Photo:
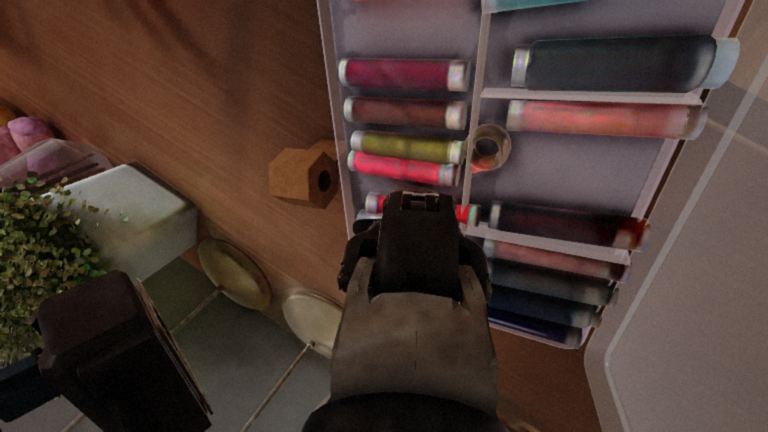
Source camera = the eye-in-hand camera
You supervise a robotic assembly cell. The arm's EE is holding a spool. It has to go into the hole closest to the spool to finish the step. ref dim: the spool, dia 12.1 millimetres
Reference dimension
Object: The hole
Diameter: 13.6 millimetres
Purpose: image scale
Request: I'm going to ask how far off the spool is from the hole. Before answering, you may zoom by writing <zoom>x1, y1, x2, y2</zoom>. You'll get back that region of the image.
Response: <zoom>290, 130, 410, 250</zoom>
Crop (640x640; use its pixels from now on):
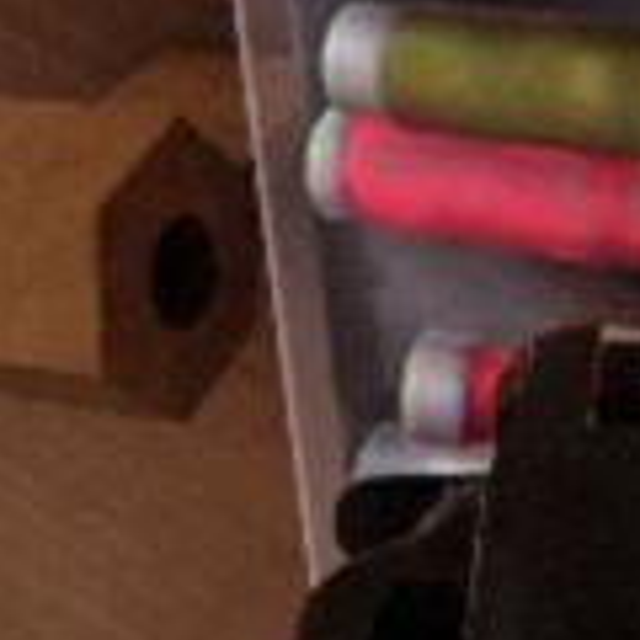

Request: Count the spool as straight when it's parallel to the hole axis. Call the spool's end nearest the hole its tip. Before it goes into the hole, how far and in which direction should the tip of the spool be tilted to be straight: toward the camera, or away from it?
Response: 11.6° away from the camera

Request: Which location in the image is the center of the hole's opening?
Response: (183, 272)

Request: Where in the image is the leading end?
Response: (418, 386)

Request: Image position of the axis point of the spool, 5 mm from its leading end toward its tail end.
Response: (462, 391)

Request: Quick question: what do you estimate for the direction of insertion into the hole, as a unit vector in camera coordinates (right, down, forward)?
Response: [-0.91, -0.14, 0.39]

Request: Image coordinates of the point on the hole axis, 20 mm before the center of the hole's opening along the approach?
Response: (333, 290)

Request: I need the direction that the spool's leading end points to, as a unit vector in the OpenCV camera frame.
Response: [-0.97, -0.13, 0.20]

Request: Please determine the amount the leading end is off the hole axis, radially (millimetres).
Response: 9.3 mm
